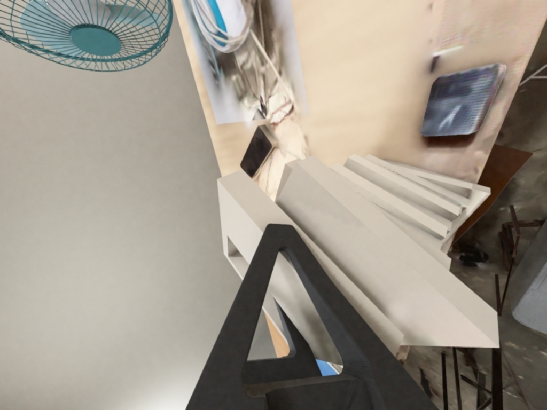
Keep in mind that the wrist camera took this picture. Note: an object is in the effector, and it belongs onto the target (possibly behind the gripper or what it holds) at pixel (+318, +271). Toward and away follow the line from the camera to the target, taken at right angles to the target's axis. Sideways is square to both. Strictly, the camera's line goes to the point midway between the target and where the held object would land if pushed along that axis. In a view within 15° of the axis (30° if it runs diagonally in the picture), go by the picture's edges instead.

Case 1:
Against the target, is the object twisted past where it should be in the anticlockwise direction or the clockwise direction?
anticlockwise
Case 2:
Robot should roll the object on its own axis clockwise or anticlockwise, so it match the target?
clockwise
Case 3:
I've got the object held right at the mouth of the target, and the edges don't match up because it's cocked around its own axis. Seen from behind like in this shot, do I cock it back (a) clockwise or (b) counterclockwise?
a
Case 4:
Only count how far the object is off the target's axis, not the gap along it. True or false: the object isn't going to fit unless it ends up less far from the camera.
True
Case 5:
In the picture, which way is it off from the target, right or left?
left
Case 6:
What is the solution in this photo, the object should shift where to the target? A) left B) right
B
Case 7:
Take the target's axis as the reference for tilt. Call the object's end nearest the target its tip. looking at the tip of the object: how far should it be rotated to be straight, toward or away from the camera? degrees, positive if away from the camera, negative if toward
+4°
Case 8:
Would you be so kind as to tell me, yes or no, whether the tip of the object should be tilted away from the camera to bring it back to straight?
Yes
